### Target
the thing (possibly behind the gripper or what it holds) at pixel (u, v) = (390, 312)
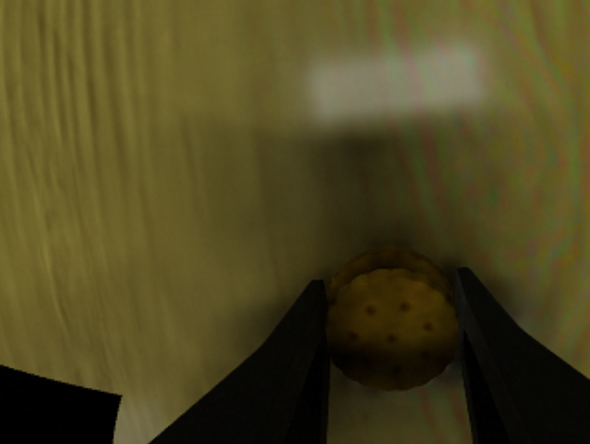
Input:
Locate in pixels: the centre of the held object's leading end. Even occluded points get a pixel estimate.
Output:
(392, 327)
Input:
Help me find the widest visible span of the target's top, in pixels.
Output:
130
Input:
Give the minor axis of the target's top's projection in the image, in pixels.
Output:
117
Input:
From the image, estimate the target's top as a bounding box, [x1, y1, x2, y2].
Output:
[325, 251, 454, 368]
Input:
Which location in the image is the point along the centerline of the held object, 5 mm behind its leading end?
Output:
(393, 336)
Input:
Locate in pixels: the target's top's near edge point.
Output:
(387, 249)
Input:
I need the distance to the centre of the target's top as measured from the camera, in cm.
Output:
13.9 cm
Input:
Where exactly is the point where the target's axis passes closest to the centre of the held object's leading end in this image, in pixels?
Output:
(390, 318)
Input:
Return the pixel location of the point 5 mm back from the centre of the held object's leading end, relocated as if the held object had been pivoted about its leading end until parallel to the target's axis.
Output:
(392, 335)
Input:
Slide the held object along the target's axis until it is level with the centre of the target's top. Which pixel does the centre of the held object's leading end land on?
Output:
(392, 321)
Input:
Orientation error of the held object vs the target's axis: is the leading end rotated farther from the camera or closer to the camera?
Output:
Closer
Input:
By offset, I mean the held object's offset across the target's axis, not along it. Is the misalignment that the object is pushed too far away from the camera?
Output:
Yes
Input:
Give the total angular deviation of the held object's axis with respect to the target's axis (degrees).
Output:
6
